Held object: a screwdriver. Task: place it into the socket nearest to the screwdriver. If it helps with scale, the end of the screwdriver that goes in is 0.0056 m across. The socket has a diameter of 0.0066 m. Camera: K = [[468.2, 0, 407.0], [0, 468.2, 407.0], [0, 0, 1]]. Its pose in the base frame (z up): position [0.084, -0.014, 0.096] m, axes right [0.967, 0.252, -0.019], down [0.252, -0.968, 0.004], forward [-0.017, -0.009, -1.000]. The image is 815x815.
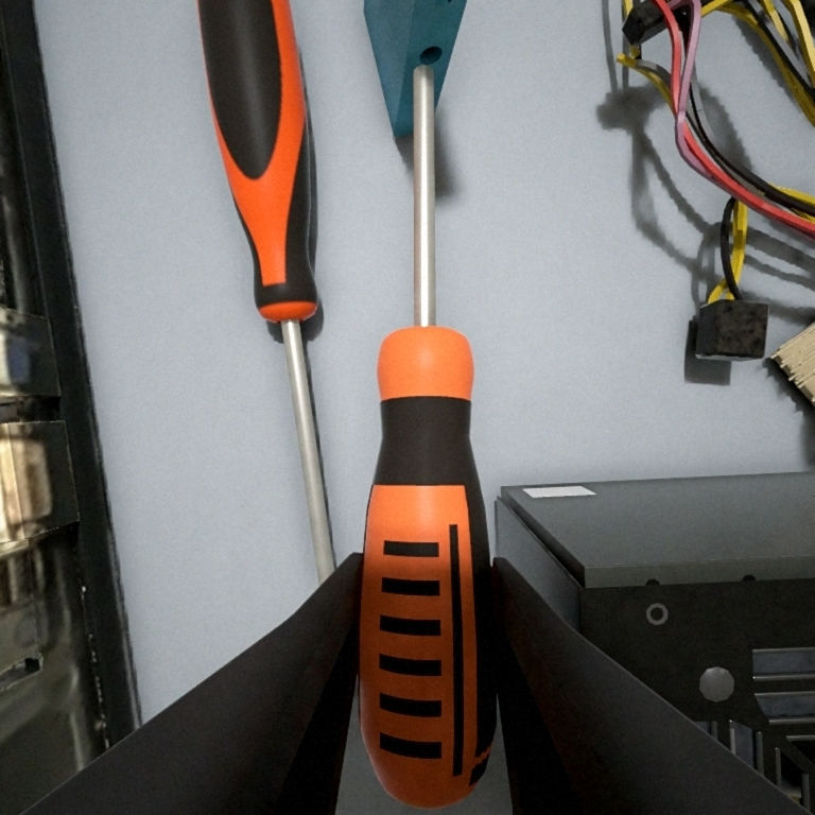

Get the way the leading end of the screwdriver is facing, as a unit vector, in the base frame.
[-0.25, 0.96, -0.15]
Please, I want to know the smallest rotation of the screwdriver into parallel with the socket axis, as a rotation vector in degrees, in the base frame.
[8, 4, 13]
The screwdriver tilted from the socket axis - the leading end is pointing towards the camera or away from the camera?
Away
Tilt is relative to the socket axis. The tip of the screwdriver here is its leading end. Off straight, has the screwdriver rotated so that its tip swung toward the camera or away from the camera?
Away from the camera
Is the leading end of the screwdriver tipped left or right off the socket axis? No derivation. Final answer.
Right
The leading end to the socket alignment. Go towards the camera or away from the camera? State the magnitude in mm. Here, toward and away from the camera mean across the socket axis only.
Away, 2.3 mm
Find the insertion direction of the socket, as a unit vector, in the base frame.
[-0.47, 0.88, 0.00]
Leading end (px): [423, 72]
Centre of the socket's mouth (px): [430, 55]
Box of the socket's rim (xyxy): [419, 46, 442, 64]
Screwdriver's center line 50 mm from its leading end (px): [424, 241]
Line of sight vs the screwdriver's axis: 46°
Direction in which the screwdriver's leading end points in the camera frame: [0.00, -0.99, 0.15]
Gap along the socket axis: 5.3 mm
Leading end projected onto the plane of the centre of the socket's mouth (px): [418, 54]
